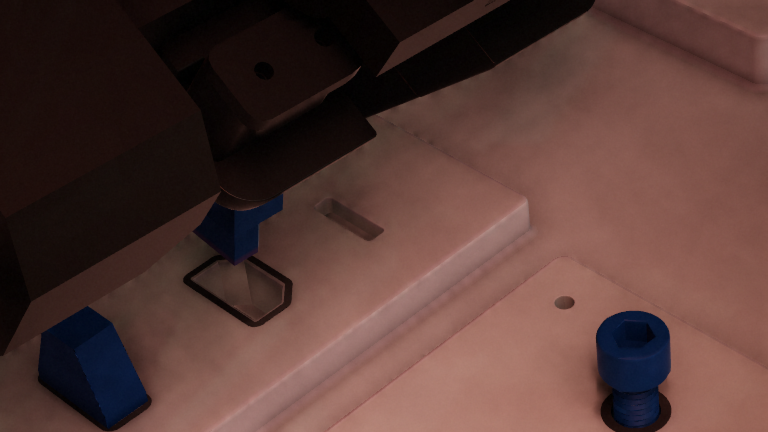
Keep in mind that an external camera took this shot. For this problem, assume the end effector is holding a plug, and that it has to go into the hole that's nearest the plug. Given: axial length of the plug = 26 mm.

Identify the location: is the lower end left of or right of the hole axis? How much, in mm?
2.2 mm left

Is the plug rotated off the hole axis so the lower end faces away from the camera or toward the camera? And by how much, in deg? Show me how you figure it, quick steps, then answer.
If it were straight, the plug would be seen about 51° from end-on
It's seen about 46° from end-on
Its top leans 51 - 46 = 5° toward the camera, so its lower end points away from the camera
So: 5 degrees away

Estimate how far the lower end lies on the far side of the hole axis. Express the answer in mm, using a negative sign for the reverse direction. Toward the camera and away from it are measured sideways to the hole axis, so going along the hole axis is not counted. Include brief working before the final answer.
Lower end at (222, 233), hole at (243, 285)
Gap along the axis ≈ 9.1 mm
Pushed straight in, it lands at (228, 269)
Its miss has a component of 18.8 px away from the camera
Scale that way ≈ 3.34 px/mm
Offset = 18.8 / 3.34 = 5.6 mm
So: 5.6

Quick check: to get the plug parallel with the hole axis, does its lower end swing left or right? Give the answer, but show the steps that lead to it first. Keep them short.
Lower end at (222, 233)
10 mm back along its center line: (222, 195)
If it were straight, that would be at (214, 193)
The difference has a component of 7.6 px right
At about 5.28 px/mm, that's 7.6 / 5.28 = 1.4 mm
Its top leans asin(1.4 / 10) = 8° that way, so its lower end points left
So: Right

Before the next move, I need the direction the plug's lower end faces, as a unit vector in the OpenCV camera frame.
[-0.05, 0.73, 0.68]

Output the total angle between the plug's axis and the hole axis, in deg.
10
